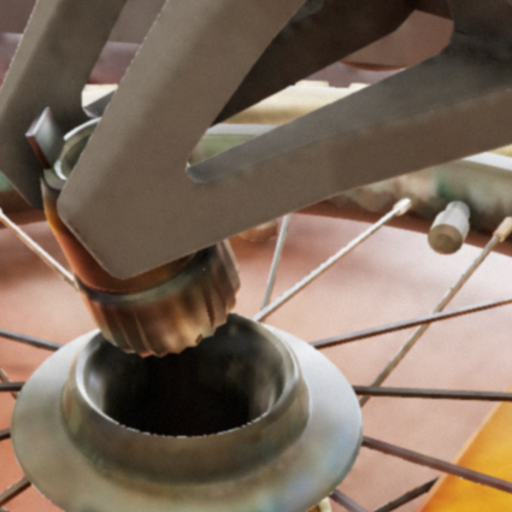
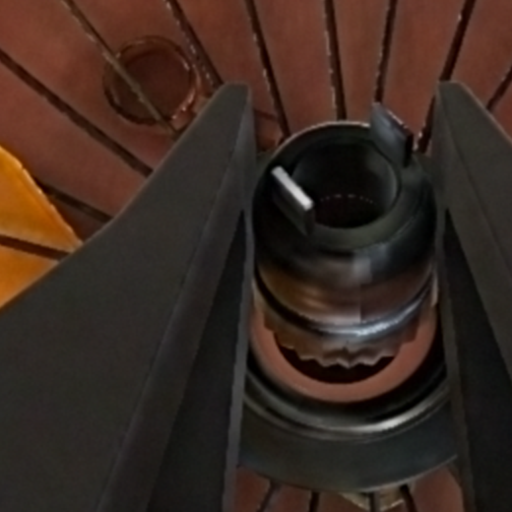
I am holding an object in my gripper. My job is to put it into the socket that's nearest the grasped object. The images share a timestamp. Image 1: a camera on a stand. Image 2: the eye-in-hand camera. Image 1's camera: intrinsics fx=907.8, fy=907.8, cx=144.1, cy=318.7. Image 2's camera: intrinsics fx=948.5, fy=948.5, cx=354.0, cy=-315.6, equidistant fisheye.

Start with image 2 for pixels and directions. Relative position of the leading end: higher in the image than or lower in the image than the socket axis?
Higher

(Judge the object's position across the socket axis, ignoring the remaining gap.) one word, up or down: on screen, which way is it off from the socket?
up

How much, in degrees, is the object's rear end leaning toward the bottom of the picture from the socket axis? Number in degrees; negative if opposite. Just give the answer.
-22
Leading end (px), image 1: x=172, y=304
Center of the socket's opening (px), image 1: x=184, y=366
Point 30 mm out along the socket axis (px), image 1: x=181, y=201
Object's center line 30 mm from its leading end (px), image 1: x=100, y=156
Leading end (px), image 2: x=345, y=295
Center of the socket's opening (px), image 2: x=342, y=312
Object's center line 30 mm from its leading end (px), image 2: x=343, y=186
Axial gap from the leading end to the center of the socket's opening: 12.5 mm
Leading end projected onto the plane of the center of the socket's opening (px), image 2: x=344, y=300
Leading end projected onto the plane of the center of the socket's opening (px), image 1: x=173, y=369

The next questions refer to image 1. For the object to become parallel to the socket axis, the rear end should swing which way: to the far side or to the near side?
Far side

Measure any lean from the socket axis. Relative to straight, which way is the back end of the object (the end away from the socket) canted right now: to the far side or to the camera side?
Camera side
